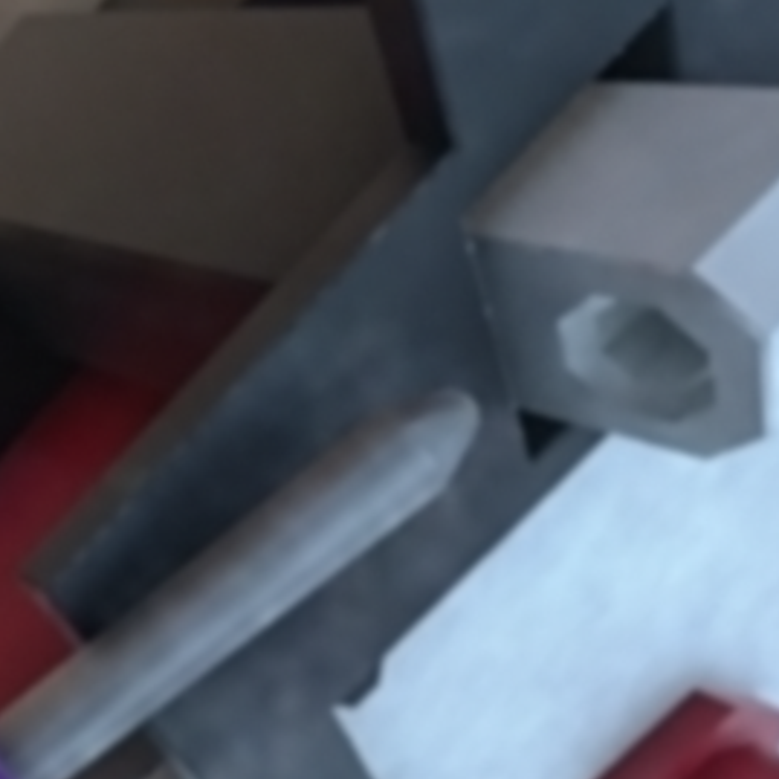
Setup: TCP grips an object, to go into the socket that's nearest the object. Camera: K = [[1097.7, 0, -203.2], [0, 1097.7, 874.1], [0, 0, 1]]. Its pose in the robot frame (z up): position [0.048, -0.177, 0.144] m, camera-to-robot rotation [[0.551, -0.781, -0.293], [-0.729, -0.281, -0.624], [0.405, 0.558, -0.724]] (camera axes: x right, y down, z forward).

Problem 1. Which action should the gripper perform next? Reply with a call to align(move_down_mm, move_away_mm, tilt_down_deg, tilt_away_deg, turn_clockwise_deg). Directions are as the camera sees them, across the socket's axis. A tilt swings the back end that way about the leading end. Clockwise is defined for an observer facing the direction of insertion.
align(5.4, 6.6, 8, -5, 0)

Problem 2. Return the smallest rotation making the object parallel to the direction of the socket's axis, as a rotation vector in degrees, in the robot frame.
[2, 9, 2]

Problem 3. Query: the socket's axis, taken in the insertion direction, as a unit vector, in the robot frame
[0.99, -0.17, 0.01]

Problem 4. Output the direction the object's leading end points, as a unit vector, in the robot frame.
[0.96, -0.20, 0.17]

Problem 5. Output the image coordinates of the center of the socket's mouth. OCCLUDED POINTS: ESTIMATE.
[636, 361]

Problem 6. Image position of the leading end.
[466, 405]

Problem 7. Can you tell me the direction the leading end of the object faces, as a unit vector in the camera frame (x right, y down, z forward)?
[0.75, -0.60, -0.29]

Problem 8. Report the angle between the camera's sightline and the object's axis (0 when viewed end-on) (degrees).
70°

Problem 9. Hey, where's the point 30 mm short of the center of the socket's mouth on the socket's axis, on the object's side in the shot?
[275, 717]

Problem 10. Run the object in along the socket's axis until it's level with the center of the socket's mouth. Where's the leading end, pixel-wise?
[615, 254]

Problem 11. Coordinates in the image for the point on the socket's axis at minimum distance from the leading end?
[498, 497]
